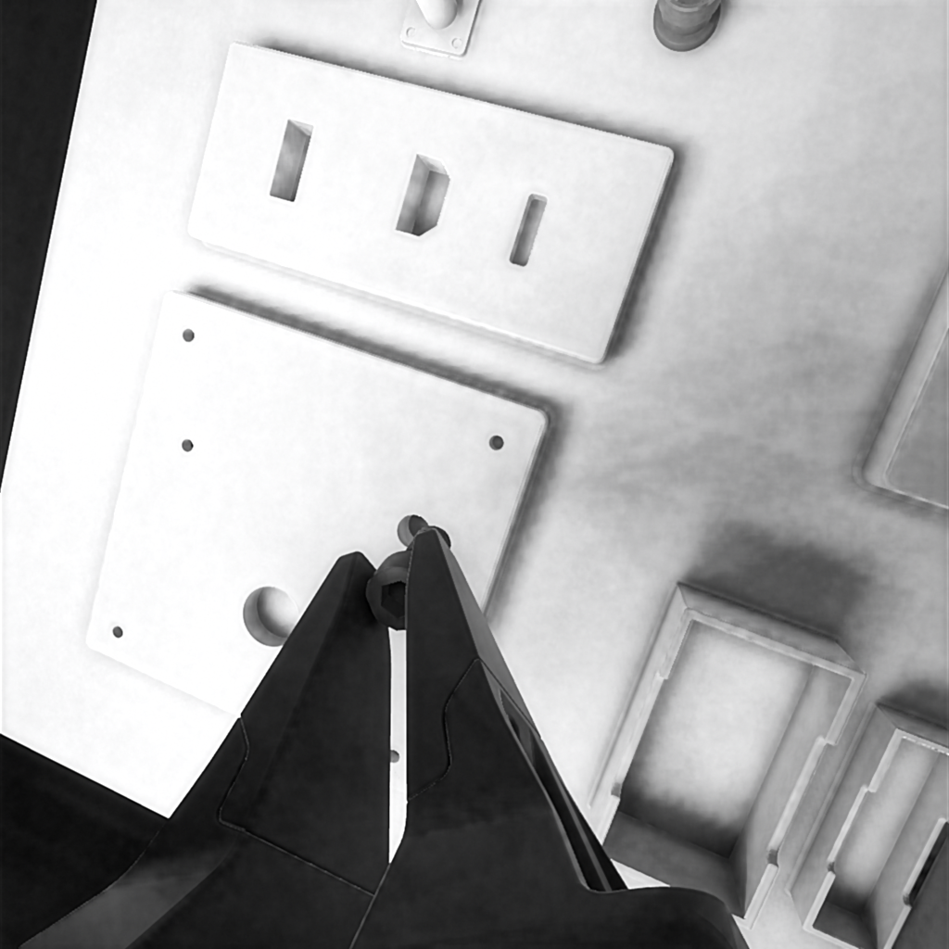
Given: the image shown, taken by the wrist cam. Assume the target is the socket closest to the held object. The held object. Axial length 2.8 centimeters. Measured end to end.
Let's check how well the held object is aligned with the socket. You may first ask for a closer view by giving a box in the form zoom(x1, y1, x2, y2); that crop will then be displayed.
zoom(380, 460, 570, 650)
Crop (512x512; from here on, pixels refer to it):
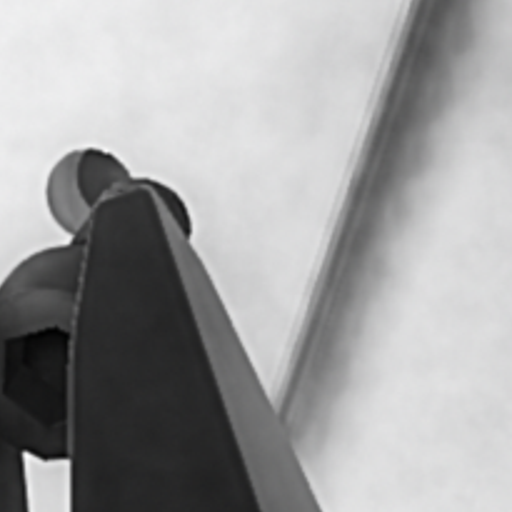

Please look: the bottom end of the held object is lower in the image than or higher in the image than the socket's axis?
Higher

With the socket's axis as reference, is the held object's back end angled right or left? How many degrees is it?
4° right

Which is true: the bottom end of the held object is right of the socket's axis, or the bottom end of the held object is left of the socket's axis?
Right

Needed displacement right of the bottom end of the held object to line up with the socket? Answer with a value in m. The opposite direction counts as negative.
-0.0118

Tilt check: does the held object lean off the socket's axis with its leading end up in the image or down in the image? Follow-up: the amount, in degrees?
10° up

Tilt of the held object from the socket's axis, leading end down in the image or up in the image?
Up
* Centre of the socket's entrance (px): (90, 194)
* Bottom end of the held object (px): (143, 222)
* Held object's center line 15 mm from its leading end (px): (99, 296)
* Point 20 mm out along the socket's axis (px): (17, 237)
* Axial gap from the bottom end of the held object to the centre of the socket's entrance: 0.0224 m
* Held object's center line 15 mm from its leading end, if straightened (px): (86, 262)
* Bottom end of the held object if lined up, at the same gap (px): (7, 243)
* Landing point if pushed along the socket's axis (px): (209, 174)
